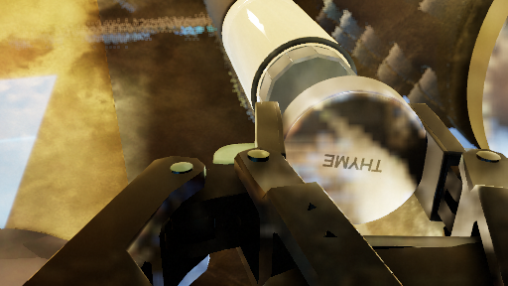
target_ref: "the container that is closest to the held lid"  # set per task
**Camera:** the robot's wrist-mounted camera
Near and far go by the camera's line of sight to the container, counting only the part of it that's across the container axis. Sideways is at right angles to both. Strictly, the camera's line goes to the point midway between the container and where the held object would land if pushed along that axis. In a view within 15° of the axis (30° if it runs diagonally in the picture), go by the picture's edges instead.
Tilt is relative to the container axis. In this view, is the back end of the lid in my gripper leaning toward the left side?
Yes
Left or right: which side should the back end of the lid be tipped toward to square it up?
Right
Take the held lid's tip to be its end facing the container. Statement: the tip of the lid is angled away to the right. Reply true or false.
true
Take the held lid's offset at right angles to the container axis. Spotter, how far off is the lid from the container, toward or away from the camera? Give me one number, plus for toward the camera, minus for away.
+4.0 mm
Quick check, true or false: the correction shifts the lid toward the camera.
False
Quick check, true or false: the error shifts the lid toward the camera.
True
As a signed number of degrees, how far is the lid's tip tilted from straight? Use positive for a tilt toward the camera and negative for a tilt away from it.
-9°
